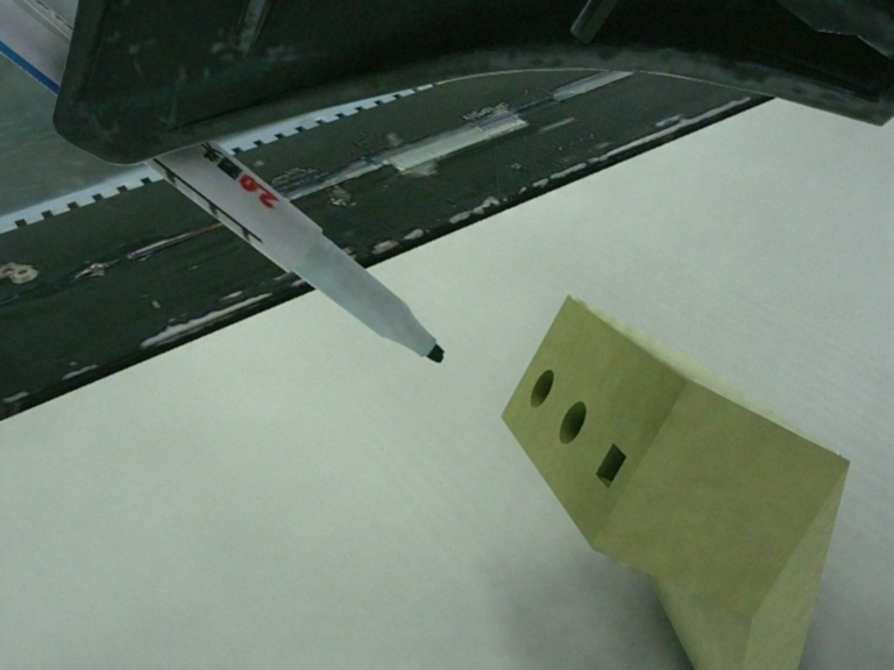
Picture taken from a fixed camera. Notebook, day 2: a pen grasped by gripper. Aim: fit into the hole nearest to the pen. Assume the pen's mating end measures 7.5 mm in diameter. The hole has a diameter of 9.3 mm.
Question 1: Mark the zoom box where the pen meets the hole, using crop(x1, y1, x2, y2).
crop(260, 190, 600, 530)
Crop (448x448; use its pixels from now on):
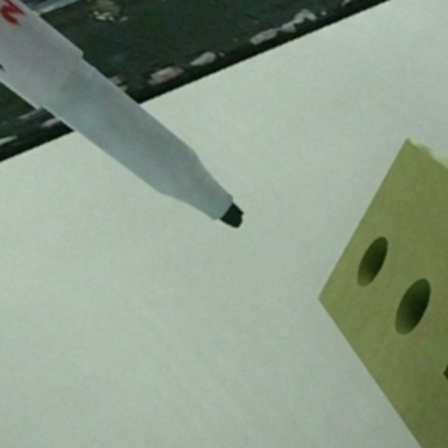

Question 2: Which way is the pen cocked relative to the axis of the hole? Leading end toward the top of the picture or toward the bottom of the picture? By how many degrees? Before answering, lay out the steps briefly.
Leading end at (244, 224)
30 mm back along its center line: (79, 95)
If it were straight, that would be at (54, 135)
The difference has a component of 46.7 px toward the top of the picture
At about 7.26 px/mm, that's 46.7 / 7.26 = 6.4 mm
Its back end leans asin(6.4 / 30) = 12° that way, so its leading end points toward the bottom of the picture
So: down, 12°

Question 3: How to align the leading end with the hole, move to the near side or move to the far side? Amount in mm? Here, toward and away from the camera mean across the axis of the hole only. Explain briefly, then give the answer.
Leading end at (244, 224), hole at (412, 306)
Gap along the axis ≈ 29.2 mm
Pushed straight in, it lands at (411, 303)
Its miss has a component of 1.9 px to the far side
Scale that way ≈ 2.89 px/mm
Offset = 1.9 / 2.89 = 0.7 mm
So: near side, 0.7 mm

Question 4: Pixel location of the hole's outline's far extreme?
(400, 300)

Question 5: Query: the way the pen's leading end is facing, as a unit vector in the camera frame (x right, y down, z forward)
[0.75, 0.60, 0.27]

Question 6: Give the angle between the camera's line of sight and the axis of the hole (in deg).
65°
